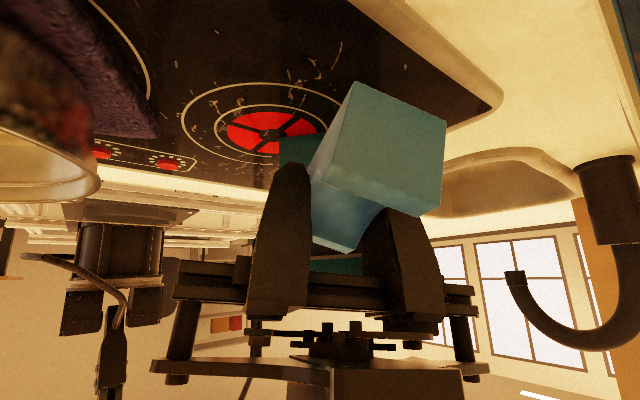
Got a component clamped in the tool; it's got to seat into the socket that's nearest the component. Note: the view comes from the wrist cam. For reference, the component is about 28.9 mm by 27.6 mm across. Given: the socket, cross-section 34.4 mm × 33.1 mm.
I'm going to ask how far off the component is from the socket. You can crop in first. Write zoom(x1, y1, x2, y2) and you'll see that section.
zoom(140, 60, 460, 380)
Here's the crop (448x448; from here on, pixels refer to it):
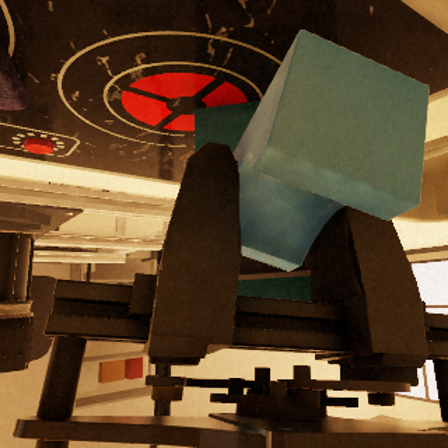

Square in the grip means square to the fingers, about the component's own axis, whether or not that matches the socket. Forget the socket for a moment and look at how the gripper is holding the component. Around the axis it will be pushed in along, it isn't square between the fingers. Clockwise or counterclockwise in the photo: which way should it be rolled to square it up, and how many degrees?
counterclockwise, 12 degrees

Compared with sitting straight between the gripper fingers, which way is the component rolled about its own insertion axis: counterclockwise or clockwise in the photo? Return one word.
clockwise

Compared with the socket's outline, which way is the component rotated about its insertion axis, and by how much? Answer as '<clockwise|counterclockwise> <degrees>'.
clockwise 19

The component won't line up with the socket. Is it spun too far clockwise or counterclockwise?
It's spun 19° too far clockwise.

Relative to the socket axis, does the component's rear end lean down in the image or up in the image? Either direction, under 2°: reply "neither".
up

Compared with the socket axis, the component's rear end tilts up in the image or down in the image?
up

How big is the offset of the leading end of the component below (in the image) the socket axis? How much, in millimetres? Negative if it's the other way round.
-0.3

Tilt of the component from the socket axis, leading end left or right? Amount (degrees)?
left, 25°

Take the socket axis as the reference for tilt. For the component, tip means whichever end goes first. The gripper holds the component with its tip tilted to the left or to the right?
The tip is tilted to the left.

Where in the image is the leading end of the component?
(257, 216)

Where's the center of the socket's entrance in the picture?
(263, 225)

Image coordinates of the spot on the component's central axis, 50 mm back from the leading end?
(328, 142)

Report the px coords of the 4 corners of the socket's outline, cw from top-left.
(214, 185), (308, 176), (317, 269), (218, 276)

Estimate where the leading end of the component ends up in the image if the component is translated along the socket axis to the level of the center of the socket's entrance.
(263, 224)

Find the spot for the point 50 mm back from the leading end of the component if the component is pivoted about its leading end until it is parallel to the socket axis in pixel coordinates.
(221, 170)
